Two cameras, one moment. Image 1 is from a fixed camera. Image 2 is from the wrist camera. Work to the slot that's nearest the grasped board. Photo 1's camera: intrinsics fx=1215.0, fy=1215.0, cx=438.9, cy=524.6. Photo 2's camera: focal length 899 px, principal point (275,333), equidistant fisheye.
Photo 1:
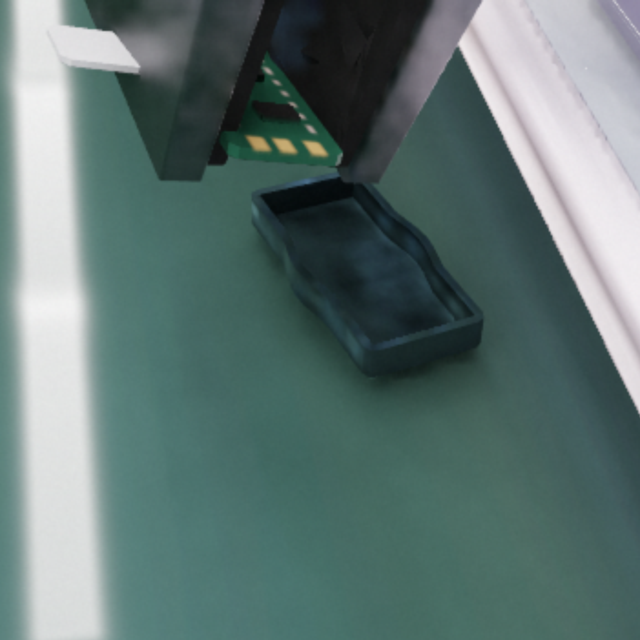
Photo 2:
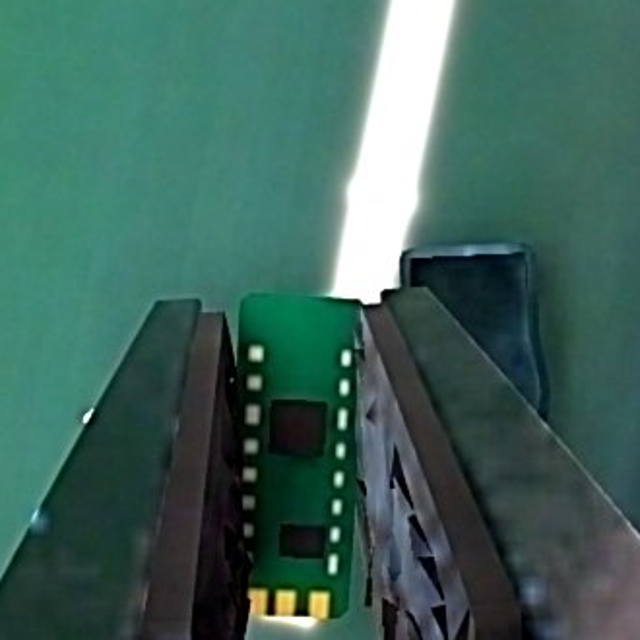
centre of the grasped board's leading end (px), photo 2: (295,458)

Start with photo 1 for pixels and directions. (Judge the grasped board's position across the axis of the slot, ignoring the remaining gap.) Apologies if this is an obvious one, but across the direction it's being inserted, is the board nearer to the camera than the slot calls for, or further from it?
nearer

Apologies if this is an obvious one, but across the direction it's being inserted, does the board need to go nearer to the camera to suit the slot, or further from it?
further
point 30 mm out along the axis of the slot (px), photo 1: (371,2)

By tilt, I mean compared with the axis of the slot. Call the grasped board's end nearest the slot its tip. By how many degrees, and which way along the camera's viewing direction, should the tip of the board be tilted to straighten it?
8° away from the camera

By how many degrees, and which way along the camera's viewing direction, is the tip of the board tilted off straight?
8° toward the camera
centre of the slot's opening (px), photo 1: (362,253)

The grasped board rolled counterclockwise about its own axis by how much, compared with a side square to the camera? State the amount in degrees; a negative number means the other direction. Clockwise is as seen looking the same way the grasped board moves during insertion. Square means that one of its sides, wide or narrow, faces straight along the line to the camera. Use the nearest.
+21
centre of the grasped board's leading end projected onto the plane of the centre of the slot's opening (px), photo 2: (342,412)
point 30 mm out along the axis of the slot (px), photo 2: (462,454)
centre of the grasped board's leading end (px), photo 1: (240,94)
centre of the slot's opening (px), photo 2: (473,395)
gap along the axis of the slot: 23.9 mm
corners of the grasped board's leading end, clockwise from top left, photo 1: (149,29), (250,42), (343,168), (229,159)
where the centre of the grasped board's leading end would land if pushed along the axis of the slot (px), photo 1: (250,291)

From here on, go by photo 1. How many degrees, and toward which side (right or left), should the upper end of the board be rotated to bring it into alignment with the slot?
12° to the left

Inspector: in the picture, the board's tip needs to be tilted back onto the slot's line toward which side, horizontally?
Right
